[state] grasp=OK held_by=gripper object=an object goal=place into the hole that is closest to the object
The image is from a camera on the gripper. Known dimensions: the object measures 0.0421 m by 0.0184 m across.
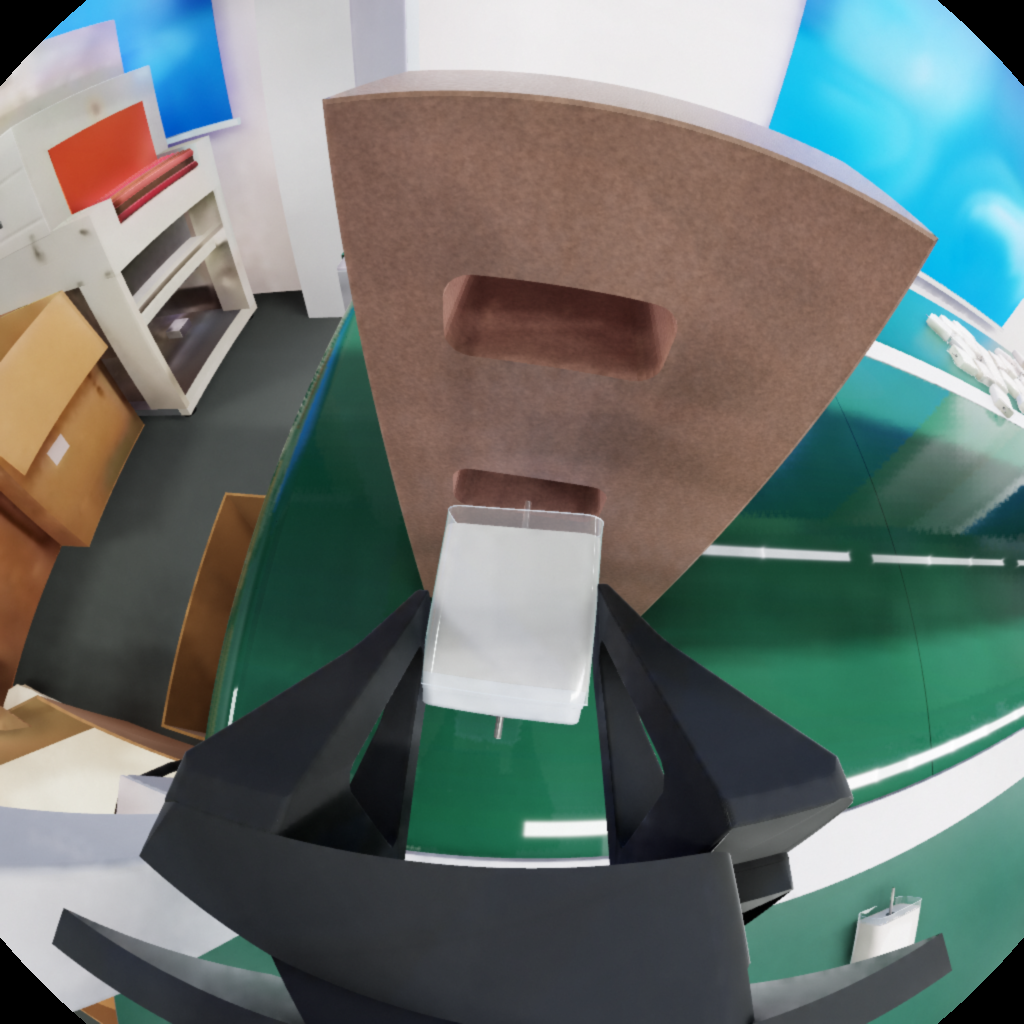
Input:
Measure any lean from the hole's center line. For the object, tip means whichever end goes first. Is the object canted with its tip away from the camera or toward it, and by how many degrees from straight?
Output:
Tip toward the camera, 9°
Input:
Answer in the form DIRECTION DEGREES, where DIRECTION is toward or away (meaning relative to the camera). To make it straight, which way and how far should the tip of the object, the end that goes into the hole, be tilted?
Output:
away 9
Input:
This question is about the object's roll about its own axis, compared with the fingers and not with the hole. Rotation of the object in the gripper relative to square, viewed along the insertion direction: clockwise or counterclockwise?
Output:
Counterclockwise
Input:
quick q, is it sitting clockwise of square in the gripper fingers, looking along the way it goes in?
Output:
no
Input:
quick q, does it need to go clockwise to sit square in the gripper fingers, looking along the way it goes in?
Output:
yes
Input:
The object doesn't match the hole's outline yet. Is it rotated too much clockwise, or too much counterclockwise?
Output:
It's rotated too much counterclockwise.
